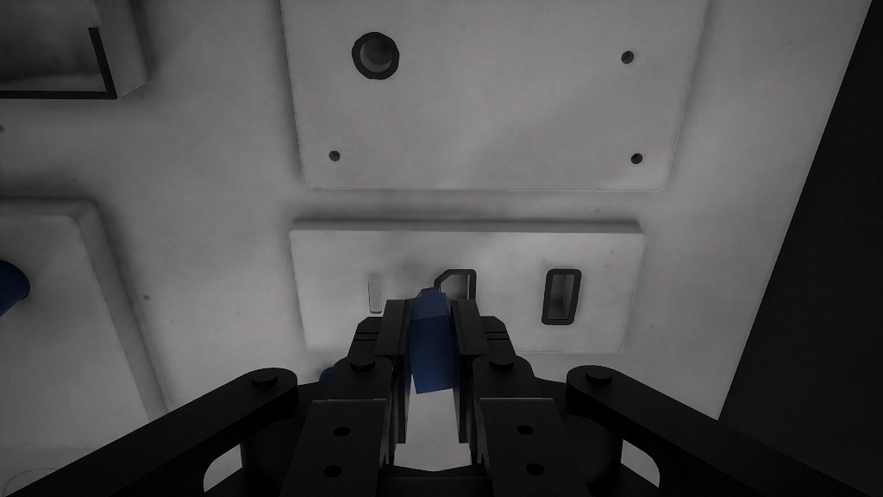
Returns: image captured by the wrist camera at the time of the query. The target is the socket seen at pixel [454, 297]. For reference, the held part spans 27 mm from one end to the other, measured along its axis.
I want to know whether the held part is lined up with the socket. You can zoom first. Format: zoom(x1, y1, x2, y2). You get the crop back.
zoom(300, 150, 540, 390)
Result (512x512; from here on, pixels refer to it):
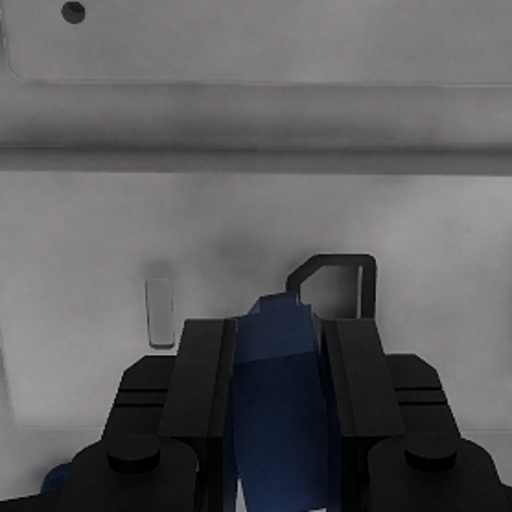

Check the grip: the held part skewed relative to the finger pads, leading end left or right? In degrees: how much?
0°

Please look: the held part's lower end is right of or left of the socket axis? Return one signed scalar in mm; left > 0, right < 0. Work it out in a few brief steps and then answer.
Leading end at [280, 351], socket at [330, 313]
Gap along the axis ≈ 21.6 mm
Pushed straight in, it lands at [283, 268]
Its miss has a component of 47.6 px left
Scale that way ≈ 6.25 px/mm
Offset = 47.6 / 6.25 = 7.6 mm
Answer: 7.6

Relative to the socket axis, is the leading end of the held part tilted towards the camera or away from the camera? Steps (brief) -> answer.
If it were straight, the held part would be seen about 37° from end-on
It's seen about 23° from end-on
Its rear end leans 37 - 23 = 14° towards the camera, so its leading end points away from the camera
Answer: away

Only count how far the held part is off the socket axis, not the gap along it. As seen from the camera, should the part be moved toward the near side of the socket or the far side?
far

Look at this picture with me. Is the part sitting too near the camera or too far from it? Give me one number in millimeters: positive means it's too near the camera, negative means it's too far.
+8.7 mm

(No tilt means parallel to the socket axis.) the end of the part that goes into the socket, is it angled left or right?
left

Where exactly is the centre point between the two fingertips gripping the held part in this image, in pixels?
[280, 410]

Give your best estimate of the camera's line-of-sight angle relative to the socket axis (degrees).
36

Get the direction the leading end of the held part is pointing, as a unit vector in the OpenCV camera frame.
[-0.02, -0.28, 0.96]

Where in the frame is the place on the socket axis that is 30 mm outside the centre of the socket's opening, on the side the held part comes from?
[333, 438]

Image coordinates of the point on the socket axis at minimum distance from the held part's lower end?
[332, 399]
